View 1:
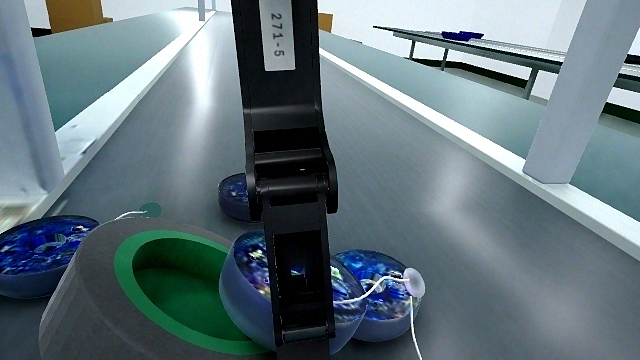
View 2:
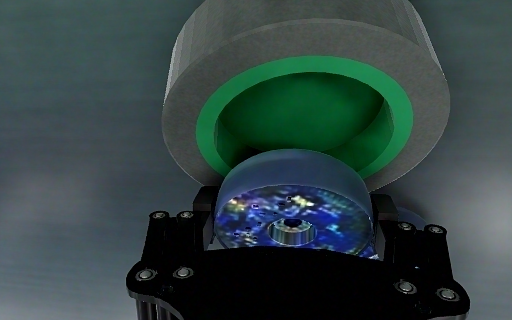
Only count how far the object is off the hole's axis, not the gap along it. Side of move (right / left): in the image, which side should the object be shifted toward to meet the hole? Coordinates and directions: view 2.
Right

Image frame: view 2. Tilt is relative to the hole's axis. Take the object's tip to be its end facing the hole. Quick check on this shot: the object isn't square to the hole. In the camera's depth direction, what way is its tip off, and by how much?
Away from the camera, 7.4°

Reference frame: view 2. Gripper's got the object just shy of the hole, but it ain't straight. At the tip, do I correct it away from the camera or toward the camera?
Toward

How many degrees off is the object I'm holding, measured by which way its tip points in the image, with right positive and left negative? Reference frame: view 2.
4.3°

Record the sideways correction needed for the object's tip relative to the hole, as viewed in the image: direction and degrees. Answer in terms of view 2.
Left, 4.3°

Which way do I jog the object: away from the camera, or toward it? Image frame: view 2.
toward

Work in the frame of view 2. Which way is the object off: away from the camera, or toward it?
away

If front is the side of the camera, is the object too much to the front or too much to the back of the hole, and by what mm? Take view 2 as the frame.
Too much to the back, 33 mm.
